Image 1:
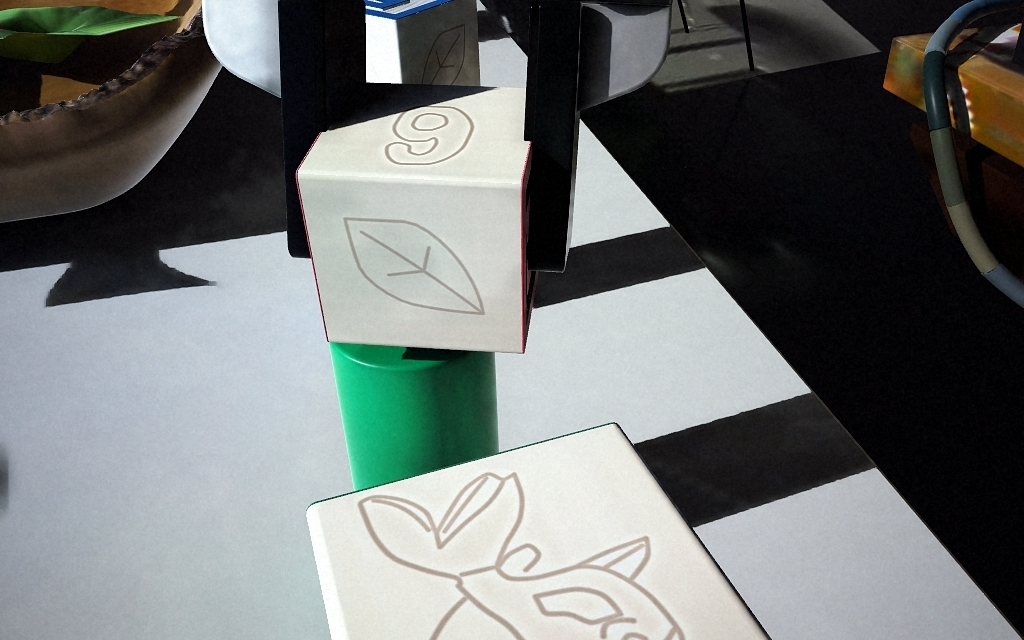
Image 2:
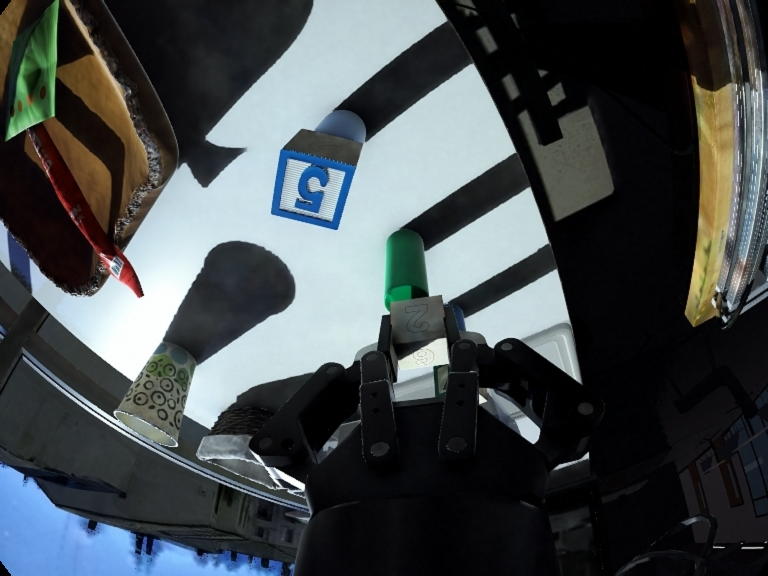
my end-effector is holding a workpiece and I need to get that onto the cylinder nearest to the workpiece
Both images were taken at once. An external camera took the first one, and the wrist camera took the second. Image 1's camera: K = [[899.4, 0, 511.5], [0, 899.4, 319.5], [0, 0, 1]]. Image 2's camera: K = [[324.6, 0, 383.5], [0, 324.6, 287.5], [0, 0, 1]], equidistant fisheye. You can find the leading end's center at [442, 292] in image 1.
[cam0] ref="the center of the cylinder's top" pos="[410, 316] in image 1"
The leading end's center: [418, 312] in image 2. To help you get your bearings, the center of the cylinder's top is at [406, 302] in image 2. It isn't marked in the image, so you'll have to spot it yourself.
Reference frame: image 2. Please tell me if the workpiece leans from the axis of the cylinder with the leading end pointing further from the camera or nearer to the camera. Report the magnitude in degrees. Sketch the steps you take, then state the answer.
Leading end at [418, 312]
30 mm back along its center line: [422, 355]
If it were straight, that would be at [420, 352]
The difference has a component of 2.8 px further from the camera
At about 1.06 px/mm, that's 2.8 / 1.06 = 2.6 mm
Its rear end leans asin(2.6 / 30) = 5° that way, so its leading end points nearer to the camera
So: Nearer, 5°
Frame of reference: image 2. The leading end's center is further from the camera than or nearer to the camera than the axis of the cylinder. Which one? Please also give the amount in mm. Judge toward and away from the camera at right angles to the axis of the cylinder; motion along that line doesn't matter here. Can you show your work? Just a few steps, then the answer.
Image 2: leading end at [418, 312], cylinder at [406, 302]
Image 1: leading end at [442, 292], cylinder at [410, 316]
Let g be the gap along the axis, d the offset away from image 2's camera, and s the offset to the right in image 2
s ≈ 6.9 mm
In image 2 it looks 6.6 mm out along the axis: 0.71 g + 0.71 d - 0.02 s = 6.6
In image 1 it looks 3.4 mm out along the axis: 0.84 g - 0.51 d - 0.2 s = 3.4
Solving: g = 7.1 mm, d = 2.4 mm
So: Further, 2.4 mm
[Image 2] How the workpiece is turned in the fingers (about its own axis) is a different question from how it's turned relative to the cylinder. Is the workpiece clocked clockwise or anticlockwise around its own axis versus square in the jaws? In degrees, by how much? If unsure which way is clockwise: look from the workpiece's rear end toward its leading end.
0°
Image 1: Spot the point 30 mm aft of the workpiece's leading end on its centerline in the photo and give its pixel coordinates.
[429, 126]
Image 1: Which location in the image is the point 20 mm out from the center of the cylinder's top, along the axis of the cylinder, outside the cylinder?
[400, 212]
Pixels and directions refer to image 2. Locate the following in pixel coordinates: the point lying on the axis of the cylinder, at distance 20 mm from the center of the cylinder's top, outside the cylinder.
[407, 326]
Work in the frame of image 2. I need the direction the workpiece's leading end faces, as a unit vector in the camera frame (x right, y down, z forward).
[-0.01, -0.73, 0.68]
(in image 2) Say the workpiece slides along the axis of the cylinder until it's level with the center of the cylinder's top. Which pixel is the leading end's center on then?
[418, 304]
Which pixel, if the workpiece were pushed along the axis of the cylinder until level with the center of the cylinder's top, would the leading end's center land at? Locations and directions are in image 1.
[445, 328]
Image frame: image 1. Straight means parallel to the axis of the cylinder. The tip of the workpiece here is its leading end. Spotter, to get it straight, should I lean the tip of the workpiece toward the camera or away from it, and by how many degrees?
Toward the camera, 5°
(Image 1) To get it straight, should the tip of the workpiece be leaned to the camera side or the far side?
Lean it 5° to the camera side.
